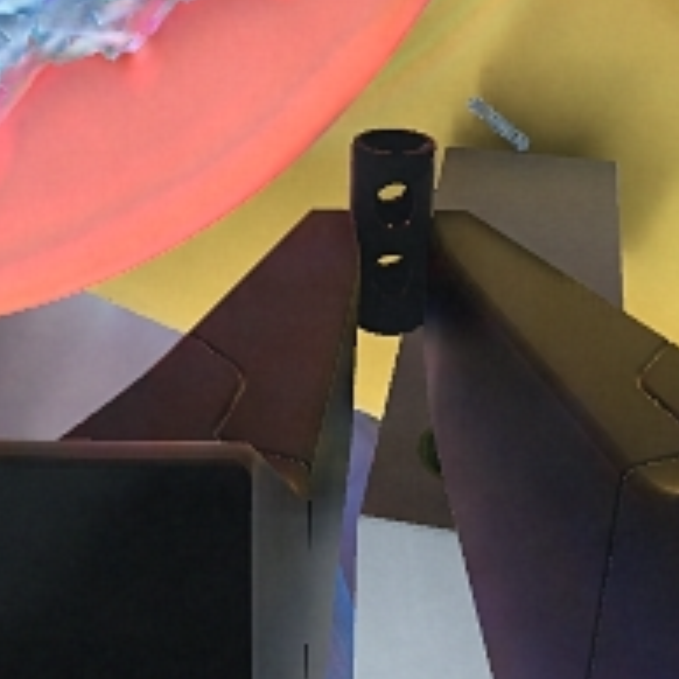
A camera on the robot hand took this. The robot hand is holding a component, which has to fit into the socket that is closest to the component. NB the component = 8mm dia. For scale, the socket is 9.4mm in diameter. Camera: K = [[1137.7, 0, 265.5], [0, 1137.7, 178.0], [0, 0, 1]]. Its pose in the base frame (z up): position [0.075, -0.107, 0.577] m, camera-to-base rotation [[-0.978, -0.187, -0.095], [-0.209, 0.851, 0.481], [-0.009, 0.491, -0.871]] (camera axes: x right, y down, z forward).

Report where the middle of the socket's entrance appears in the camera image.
(466, 452)

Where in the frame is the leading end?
(386, 319)

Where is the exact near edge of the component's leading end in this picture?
(383, 339)

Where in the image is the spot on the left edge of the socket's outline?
(423, 447)

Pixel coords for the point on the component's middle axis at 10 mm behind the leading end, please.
(390, 225)

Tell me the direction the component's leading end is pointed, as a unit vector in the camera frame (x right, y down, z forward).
[0.00, 0.93, 0.36]

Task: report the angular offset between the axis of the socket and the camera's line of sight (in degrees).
48

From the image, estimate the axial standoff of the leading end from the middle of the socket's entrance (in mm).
20.3

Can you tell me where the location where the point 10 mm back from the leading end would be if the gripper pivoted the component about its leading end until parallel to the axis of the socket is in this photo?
(389, 232)

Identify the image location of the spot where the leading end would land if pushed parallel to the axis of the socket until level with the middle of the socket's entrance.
(380, 473)

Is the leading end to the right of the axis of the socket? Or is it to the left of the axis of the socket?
Left

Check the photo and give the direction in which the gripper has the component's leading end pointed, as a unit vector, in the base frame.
[-0.20, 0.97, 0.15]

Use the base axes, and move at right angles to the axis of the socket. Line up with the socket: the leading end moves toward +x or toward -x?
-x

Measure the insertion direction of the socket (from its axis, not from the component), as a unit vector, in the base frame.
[-0.23, 0.97, 0.00]

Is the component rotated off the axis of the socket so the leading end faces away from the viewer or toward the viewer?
Toward

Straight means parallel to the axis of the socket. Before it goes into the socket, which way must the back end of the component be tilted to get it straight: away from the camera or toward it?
The back end must be tilted 9° toward the camera.

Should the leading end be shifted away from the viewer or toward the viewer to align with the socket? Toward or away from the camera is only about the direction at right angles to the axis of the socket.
Away

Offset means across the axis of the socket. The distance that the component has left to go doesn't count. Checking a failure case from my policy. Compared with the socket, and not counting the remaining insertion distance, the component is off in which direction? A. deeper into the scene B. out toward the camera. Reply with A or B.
B

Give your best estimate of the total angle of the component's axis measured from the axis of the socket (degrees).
9
